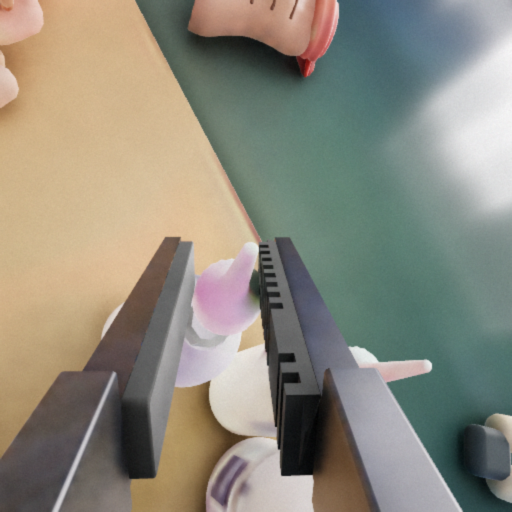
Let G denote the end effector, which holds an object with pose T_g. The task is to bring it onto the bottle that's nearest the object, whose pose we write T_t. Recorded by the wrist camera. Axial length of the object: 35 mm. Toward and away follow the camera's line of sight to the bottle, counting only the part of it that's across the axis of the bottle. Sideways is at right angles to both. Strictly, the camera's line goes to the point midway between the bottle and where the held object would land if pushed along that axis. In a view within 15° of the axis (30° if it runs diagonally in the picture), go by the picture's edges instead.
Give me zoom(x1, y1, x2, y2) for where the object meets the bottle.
zoom(110, 190, 320, 400)
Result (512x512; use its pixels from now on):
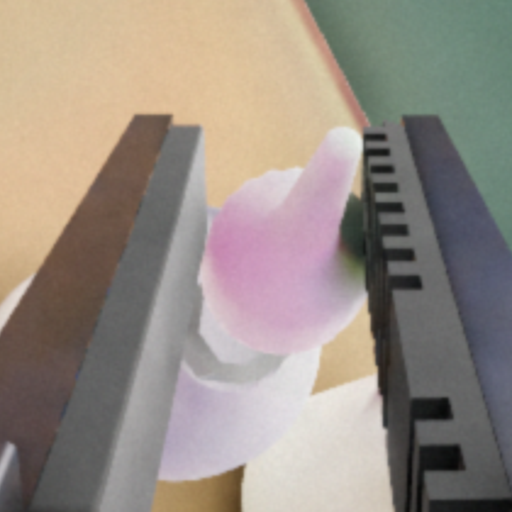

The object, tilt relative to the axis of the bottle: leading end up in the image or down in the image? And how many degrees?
Down, 11 deg

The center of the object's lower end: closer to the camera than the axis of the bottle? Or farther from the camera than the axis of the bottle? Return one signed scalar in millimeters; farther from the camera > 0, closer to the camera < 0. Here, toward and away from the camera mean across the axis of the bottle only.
+3.7

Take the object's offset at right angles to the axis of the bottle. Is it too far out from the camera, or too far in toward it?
Too far out from the camera, 3.7 mm.

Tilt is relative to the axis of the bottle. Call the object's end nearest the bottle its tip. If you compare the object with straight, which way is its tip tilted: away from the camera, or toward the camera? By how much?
Away from the camera, 8 degrees

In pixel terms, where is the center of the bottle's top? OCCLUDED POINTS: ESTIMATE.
(243, 320)

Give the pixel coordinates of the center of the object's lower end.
(281, 275)

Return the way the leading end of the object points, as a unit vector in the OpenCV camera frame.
[-0.18, 0.38, 0.91]
